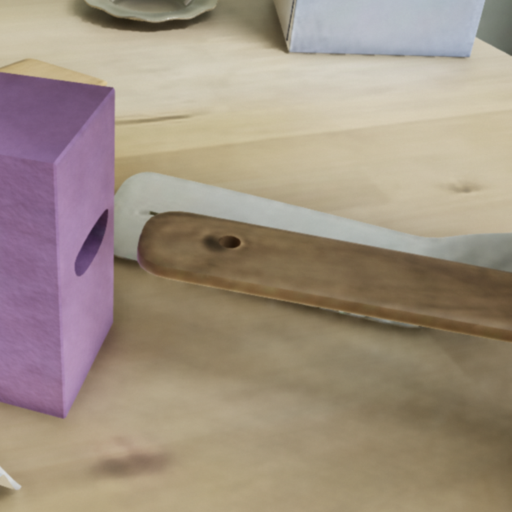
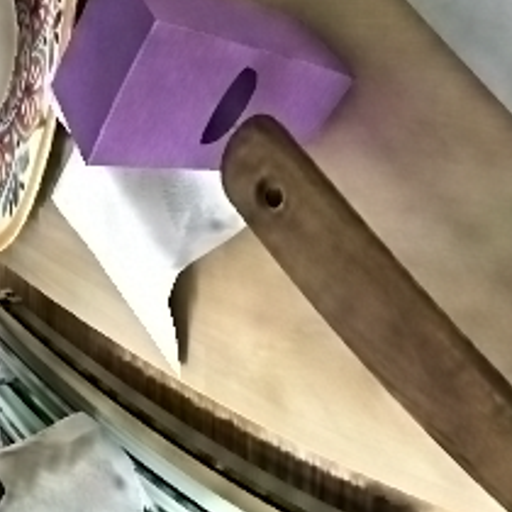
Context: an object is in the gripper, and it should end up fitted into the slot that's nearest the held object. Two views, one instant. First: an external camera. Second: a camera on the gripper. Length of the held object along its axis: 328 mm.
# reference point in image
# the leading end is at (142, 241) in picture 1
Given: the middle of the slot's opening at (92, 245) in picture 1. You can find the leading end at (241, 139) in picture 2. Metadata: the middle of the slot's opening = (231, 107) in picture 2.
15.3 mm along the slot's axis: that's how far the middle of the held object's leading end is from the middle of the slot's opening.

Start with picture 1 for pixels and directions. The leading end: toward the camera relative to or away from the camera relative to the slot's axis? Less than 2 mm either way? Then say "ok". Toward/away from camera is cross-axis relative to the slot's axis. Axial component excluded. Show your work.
Picture 1: leading end at (142, 241), slot at (92, 245)
Picture 2: leading end at (241, 139), slot at (231, 107)
Let g be the gap along the axis, d the offset away from picture 1's camera, and s the offset downward in picture 1
s ≈ -3.9 mm
In picture 1 it looks 13.7 mm out along the axis: 0.96 g + 0.27 d = 13.7
In picture 2 it looks -3.1 mm across the axis (right is positive): 0.99 d - 0.12 s = -3.1
Solving: g = 15.3 mm, d = -3.6 mm
=> Toward
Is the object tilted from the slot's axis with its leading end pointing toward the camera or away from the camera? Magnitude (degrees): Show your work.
If it were straight, the object would be seen about 78° from end-on
It's seen about 78° from end-on
Its rear end leans 78 - 78 = 0°
=> 0°
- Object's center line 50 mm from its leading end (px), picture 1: (324, 275)
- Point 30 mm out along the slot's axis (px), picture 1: (192, 264)
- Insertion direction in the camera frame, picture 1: [-0.94, -0.18, 0.28]
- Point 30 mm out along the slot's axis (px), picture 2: (281, 172)
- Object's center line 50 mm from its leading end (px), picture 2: (344, 266)
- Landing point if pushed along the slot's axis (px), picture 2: (217, 107)
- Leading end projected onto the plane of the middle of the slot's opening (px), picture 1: (91, 231)
